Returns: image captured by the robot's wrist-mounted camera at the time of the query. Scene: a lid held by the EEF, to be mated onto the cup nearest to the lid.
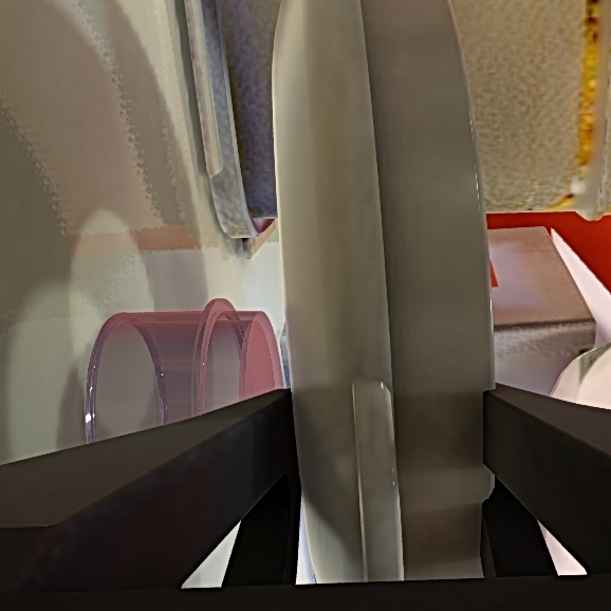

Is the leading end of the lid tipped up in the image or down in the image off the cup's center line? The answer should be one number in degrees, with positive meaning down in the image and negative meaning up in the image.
+1

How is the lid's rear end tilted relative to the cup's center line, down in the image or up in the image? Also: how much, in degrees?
up, 1°

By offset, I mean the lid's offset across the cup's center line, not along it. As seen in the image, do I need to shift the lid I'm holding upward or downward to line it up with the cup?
downward

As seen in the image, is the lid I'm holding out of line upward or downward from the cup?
upward

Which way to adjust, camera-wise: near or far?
Far.

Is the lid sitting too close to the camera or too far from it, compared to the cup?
Too close

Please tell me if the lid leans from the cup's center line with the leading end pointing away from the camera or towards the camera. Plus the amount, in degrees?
towards, 7°

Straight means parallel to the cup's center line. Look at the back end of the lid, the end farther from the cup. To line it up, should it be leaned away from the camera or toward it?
Toward it
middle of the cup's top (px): (267, 408)
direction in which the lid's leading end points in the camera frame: [-1.00, 0.07, -0.05]
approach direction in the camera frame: [-1.00, 0.05, 0.07]
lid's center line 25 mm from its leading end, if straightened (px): (423, 308)
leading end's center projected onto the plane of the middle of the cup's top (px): (258, 318)
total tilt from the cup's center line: 7°
